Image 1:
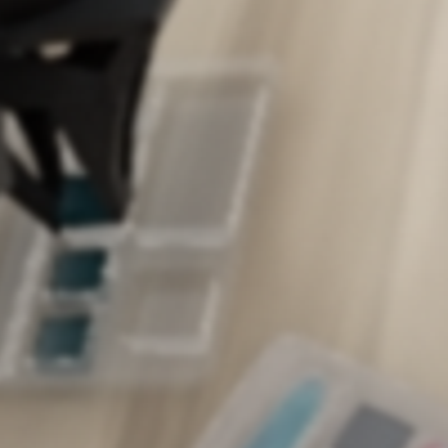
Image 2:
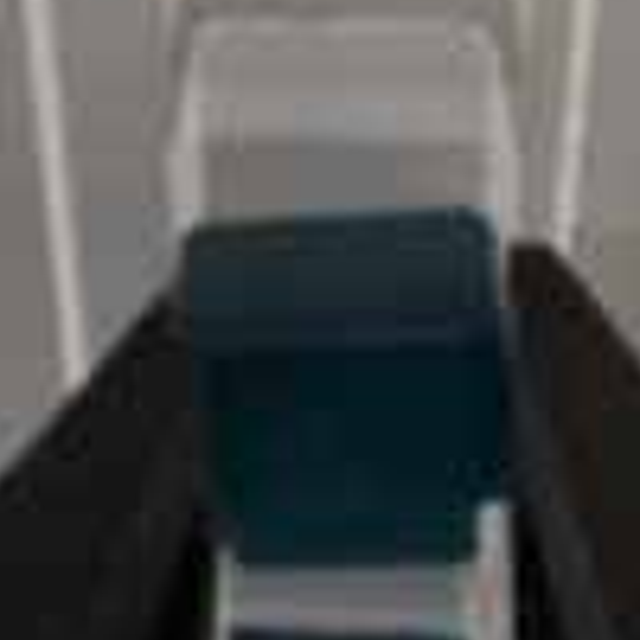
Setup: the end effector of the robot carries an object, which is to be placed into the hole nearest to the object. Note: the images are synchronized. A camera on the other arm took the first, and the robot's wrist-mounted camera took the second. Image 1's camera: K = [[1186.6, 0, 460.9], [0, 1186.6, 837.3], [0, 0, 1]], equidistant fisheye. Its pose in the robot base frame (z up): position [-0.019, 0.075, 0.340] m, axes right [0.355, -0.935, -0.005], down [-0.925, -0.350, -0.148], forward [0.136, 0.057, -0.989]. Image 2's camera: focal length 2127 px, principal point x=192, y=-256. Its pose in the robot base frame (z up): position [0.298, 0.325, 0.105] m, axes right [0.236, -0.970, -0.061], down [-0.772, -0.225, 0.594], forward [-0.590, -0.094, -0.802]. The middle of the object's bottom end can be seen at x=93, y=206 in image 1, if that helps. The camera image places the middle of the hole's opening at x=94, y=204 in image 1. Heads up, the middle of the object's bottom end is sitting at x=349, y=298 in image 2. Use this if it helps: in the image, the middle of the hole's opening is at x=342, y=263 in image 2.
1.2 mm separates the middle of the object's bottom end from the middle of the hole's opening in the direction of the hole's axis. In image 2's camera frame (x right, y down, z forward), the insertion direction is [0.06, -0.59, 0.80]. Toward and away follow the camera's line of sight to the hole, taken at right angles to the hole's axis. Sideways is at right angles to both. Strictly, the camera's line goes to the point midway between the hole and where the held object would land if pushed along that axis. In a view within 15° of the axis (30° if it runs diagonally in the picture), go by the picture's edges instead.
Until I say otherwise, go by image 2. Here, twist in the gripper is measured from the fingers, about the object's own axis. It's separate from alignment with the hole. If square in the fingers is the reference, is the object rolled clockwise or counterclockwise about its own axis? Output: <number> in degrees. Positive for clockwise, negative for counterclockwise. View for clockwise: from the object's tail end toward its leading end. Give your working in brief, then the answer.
Across its leading end, its midline runs from x=198, y=305 to x=504, y=290
Square in the fingers, that would run from x=196, y=297 to x=505, y=298
So it's rolled about 5° counterclockwise
Final answer: -5
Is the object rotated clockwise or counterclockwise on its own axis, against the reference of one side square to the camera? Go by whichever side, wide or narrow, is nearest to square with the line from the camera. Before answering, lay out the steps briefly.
Across its leading end, its midline runs from x=198, y=305 to x=504, y=290
Square to the camera, that would run from x=196, y=295 to x=504, y=300
So it's rolled about 6° counterclockwise
Final answer: Counterclockwise
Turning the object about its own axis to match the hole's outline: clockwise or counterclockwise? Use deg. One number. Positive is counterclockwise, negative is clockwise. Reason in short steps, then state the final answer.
Across its leading end, its midline runs from x=198, y=305 to x=504, y=290
Matched to the hole, that would run from x=196, y=293 to x=504, y=302
So it's rolled about 7° counterclockwise
Final answer: -7
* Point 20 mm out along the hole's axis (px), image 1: x=79, y=170
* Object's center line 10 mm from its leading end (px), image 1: x=85, y=190
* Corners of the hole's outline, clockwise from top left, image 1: x=73, y=181, x=130, y=179, x=116, y=228, x=57, y=230
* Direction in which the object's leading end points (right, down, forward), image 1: [0.01, 0.11, 0.99]
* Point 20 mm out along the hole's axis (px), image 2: x=341, y=536
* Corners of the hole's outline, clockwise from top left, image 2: x=166, y=136, x=524, y=145, x=503, y=379, x=178, y=369
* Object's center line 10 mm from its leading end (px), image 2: x=350, y=431
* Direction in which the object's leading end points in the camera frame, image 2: [0.06, -0.63, 0.78]
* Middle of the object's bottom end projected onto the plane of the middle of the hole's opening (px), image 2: x=349, y=283
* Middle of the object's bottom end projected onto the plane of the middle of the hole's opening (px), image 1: x=94, y=208
